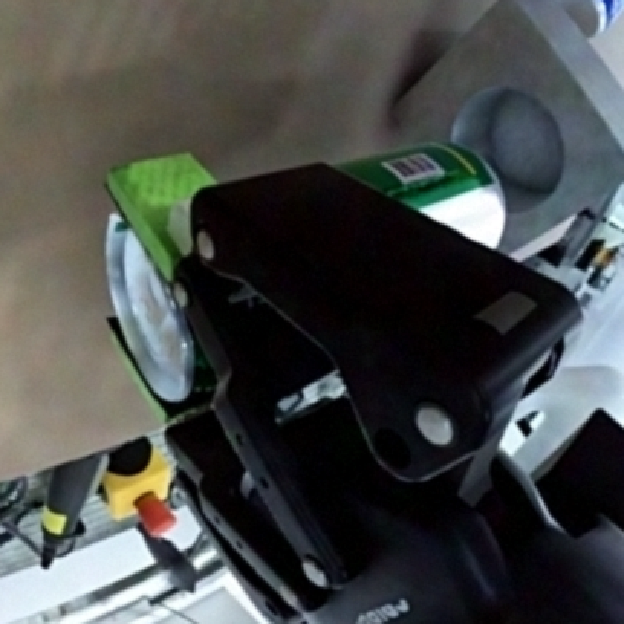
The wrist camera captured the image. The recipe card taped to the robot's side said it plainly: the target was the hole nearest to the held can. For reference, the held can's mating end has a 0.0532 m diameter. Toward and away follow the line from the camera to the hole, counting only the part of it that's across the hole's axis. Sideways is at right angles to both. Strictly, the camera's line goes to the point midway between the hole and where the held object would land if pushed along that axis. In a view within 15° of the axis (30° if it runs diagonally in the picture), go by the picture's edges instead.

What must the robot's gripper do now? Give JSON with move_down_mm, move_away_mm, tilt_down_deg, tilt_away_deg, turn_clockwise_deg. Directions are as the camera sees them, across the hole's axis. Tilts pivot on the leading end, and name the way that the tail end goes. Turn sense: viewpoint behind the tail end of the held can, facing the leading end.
{"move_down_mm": -12.0, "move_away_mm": -12.3, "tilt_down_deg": 4, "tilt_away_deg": -2, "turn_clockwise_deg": 0}
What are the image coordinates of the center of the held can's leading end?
[456, 203]
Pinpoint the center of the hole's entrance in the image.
[504, 150]
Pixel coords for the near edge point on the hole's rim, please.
[557, 125]
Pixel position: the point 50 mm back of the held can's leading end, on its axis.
[368, 234]
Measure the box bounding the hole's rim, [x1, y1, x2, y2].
[451, 86, 564, 213]
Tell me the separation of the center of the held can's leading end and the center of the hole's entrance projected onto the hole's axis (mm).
31.8 mm
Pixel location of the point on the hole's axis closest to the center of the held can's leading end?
[467, 165]
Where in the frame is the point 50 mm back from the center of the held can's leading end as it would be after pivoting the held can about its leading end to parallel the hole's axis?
[375, 241]
